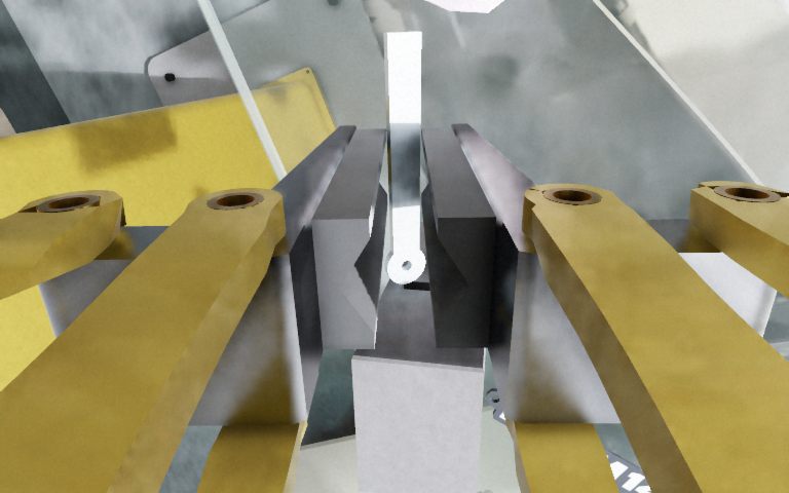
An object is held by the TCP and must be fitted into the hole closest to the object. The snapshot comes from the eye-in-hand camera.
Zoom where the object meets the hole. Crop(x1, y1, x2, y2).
crop(290, 100, 520, 330)
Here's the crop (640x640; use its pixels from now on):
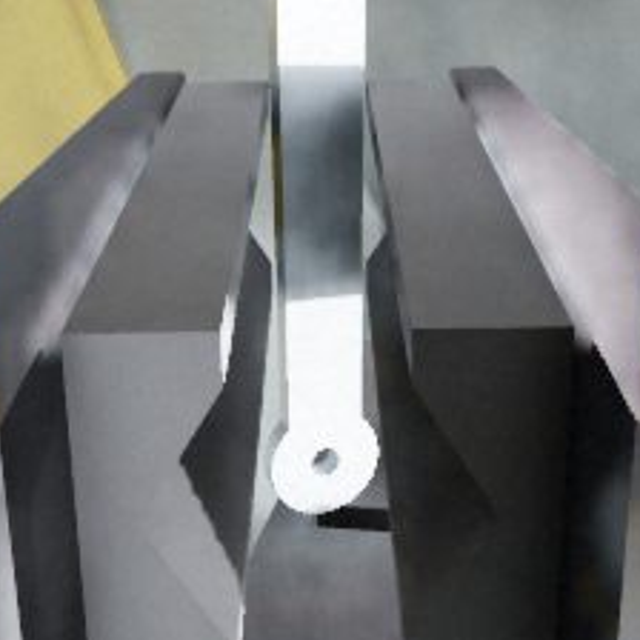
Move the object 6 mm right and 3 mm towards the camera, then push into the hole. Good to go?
No. Tilt the object's back end 4° away from the camera, pivoting on its leading end. Roll it 33° clockwise, as seen from its back end. Then make that move, and push it straight in.
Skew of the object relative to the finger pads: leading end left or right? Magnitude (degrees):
0°
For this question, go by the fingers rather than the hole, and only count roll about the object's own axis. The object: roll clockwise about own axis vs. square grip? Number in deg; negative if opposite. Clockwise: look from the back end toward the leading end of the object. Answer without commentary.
-22
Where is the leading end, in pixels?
(321, 506)
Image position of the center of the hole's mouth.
(381, 519)
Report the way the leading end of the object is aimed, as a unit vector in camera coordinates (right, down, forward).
[0.02, 0.90, 0.44]
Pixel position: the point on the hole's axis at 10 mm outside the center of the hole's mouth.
(382, 429)
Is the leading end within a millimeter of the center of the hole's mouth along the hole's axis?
yes
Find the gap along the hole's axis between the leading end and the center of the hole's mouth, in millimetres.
0 mm
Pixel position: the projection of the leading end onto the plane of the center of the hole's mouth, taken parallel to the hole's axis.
(321, 507)
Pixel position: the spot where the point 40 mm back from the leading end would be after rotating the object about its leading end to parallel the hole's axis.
(317, 118)
